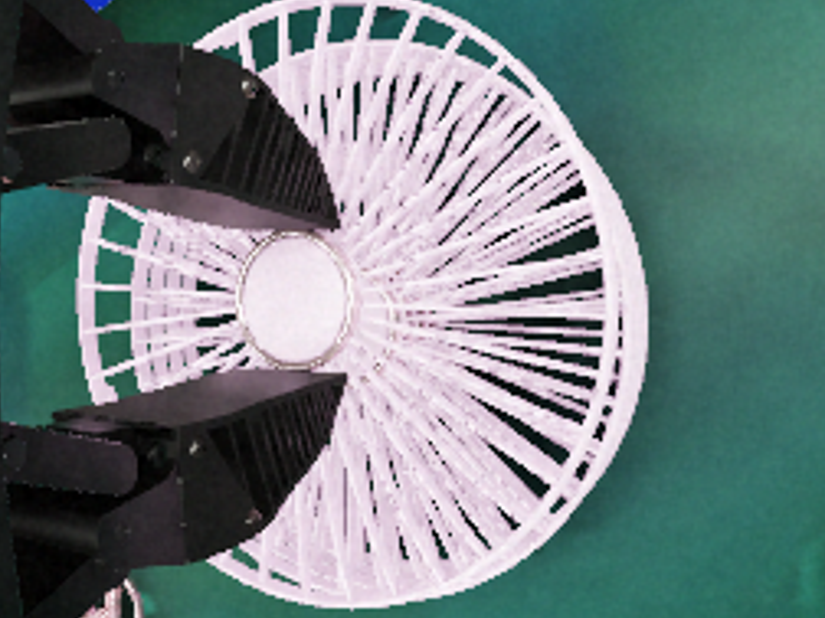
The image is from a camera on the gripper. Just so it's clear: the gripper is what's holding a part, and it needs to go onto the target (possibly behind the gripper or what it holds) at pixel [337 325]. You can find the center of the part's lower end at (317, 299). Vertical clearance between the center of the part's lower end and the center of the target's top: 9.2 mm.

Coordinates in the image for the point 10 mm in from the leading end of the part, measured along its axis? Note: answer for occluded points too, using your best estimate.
(296, 300)

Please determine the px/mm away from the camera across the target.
3.6

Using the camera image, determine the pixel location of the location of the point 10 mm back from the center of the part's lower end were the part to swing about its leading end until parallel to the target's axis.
(295, 300)

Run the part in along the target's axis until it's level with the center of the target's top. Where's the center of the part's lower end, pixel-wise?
(335, 299)

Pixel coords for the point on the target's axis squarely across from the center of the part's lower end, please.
(319, 327)

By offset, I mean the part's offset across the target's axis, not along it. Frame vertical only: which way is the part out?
Toward the top

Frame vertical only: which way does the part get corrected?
Toward the bottom

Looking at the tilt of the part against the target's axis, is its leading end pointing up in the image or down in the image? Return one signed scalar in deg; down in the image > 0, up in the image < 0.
1

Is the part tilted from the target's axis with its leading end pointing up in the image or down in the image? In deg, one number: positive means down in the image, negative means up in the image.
1
